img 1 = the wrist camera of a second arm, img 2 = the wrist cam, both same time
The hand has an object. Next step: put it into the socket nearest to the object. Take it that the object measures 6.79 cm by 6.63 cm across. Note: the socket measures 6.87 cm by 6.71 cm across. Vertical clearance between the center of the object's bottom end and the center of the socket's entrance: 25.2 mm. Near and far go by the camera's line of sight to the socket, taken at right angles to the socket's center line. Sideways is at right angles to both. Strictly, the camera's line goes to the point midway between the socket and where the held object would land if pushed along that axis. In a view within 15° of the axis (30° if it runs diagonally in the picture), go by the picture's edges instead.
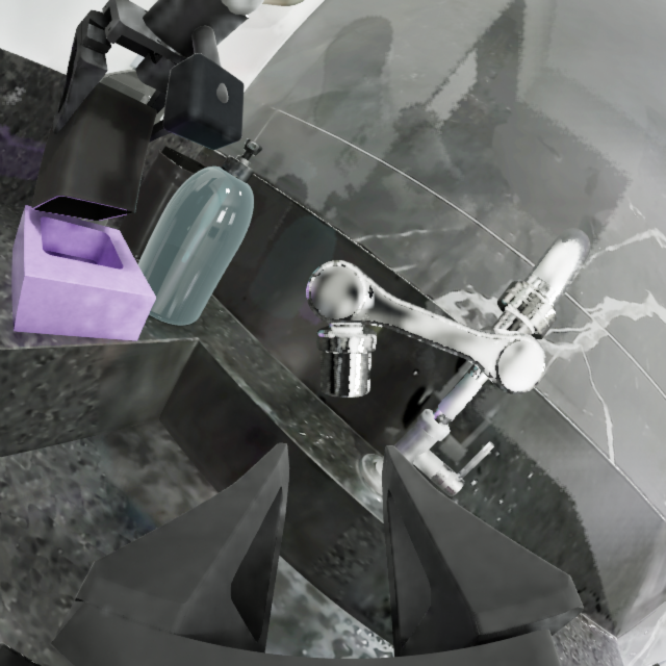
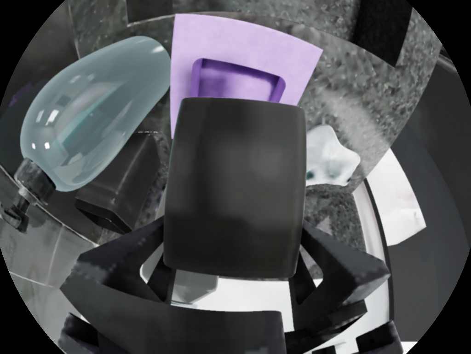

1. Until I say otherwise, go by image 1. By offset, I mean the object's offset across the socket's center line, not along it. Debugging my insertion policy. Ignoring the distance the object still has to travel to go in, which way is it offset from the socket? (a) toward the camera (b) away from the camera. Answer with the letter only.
a

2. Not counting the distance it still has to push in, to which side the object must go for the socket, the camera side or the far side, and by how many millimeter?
To the far side, 3.5 mm.

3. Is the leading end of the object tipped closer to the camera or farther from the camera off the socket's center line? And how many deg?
closer, 29°

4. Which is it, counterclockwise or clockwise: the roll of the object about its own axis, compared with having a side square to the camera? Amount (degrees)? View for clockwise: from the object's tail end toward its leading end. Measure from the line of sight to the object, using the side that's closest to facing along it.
counterclockwise, 25°

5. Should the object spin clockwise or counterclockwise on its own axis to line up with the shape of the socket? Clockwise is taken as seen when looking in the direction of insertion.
clockwise

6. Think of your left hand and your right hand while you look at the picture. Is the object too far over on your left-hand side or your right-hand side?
It's too far over on the left-hand side.

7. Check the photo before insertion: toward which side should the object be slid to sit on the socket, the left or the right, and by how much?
The right, 8.6 mm
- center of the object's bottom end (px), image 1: (81, 210)
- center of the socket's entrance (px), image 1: (79, 241)
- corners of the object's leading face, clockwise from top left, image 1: (29, 209), (58, 194), (138, 212), (97, 221)
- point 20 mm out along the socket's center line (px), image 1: (88, 218)
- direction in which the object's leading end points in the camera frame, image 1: [-0.09, 0.99, 0.10]
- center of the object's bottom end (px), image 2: (241, 124)
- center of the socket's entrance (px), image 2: (231, 105)
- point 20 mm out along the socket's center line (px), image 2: (228, 118)
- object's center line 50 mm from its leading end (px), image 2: (235, 200)
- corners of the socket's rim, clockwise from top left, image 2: (193, 56), (288, 79), (260, 145), (187, 129)
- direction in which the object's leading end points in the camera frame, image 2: [0.08, -0.99, 0.10]
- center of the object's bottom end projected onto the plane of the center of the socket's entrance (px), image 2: (243, 106)
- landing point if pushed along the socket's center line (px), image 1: (69, 239)

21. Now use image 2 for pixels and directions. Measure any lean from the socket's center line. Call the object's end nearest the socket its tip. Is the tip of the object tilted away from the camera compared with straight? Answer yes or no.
no

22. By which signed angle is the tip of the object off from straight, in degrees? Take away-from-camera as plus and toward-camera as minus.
-32°
